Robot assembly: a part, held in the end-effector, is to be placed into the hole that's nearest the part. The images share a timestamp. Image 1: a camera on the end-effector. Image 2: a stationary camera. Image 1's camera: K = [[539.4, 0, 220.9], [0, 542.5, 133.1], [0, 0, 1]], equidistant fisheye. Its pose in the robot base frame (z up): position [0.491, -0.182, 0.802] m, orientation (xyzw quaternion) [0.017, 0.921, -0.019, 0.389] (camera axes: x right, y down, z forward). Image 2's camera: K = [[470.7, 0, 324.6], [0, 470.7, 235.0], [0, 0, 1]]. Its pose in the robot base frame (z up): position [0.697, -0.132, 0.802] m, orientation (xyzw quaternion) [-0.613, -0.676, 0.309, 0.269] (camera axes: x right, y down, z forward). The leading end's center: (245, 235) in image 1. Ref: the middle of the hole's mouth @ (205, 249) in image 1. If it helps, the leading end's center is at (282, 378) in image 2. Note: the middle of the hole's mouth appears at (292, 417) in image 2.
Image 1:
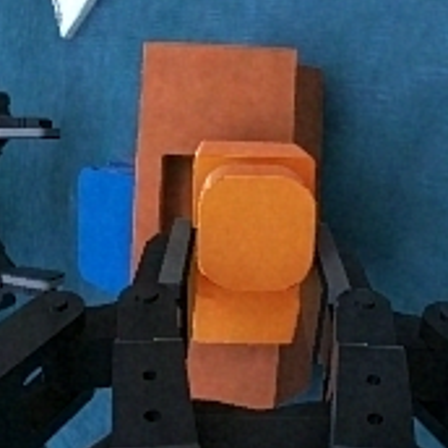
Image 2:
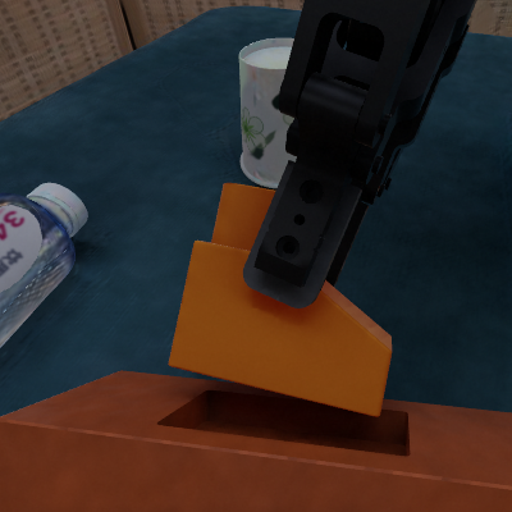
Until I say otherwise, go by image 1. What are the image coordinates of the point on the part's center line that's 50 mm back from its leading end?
(252, 288)
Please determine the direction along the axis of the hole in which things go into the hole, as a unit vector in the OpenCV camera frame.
[0.02, 0.05, 1.00]
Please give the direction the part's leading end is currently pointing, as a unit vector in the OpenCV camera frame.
[0.01, -0.08, 1.00]
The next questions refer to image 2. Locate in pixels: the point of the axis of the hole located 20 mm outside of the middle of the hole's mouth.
(296, 347)
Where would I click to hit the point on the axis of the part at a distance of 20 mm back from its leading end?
(294, 316)
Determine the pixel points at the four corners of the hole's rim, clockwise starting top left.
(154, 424), (207, 389), (407, 411), (410, 457)
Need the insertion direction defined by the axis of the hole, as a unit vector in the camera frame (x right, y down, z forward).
[-0.06, 1.00, -0.05]
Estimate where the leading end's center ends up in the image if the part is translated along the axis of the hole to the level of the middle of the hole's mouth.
(280, 401)
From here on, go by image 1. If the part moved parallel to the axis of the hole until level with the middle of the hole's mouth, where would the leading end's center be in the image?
(245, 232)
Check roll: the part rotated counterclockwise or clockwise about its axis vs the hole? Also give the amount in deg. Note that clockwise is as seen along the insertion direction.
counterclockwise, 1°
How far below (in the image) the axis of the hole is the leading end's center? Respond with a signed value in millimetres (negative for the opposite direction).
-6.2
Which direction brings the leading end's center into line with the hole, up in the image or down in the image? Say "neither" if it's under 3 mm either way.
down
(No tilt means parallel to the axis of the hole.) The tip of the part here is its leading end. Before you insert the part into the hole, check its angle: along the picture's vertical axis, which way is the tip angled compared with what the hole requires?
Up
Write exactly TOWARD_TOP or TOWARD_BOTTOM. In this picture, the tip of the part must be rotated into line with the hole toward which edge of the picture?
TOWARD_BOTTOM
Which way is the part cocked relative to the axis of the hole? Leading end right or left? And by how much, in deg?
left, 1°
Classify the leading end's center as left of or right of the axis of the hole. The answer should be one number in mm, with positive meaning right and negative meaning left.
14.0
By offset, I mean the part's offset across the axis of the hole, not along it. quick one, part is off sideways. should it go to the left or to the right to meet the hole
to the left
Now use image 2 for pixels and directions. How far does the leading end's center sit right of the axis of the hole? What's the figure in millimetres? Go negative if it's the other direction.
-3.8
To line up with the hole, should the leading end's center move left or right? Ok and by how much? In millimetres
right, 3.8 mm
